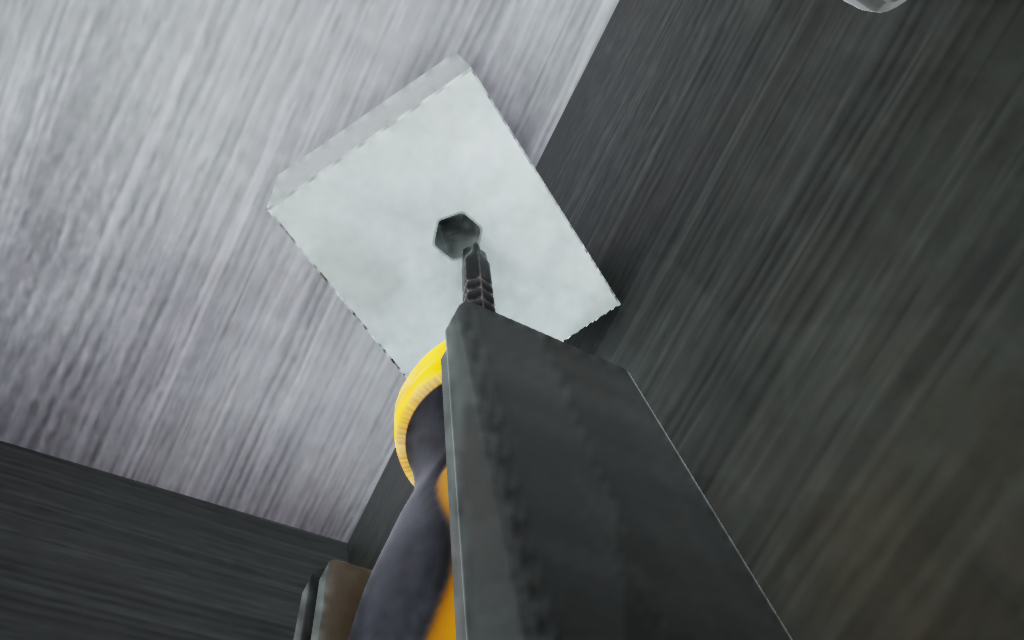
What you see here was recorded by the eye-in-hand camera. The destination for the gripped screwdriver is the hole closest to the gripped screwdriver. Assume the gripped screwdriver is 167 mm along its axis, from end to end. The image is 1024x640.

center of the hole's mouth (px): (457, 236)
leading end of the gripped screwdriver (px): (473, 246)
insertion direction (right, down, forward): [-0.17, -0.40, 0.90]
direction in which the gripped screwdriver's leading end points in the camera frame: [-0.07, -0.41, 0.91]
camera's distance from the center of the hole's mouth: 19.8 cm
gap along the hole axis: 13.9 mm
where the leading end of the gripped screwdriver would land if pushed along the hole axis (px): (466, 227)
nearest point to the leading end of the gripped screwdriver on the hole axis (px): (464, 255)
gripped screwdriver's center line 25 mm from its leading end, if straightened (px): (490, 286)
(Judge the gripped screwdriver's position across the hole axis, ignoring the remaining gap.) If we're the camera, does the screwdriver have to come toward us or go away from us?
away from us
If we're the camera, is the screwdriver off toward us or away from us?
toward us
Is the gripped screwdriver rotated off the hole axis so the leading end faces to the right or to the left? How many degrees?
right, 6°
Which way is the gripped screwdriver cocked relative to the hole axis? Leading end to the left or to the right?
right
